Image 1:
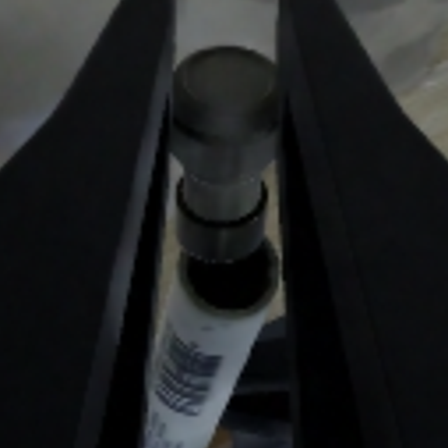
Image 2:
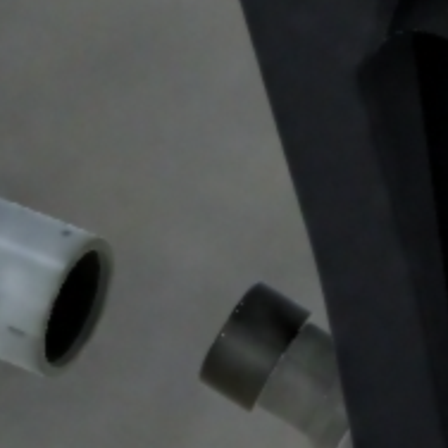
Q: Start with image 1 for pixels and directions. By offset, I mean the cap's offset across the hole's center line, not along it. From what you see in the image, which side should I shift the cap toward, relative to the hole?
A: The right
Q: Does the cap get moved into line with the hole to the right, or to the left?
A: right
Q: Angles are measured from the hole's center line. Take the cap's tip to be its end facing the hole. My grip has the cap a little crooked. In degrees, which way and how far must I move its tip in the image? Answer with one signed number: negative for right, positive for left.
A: 11°
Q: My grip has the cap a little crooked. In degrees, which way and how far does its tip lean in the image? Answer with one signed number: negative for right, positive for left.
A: -11°
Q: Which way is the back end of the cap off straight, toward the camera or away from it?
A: Away from the camera, by 13°.
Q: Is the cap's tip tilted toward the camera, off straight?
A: Yes.
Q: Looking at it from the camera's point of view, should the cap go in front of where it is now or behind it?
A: behind
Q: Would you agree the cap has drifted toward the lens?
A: Yes
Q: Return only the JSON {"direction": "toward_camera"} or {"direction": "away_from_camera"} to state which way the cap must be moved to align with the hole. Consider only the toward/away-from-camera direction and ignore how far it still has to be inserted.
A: {"direction": "away_from_camera"}
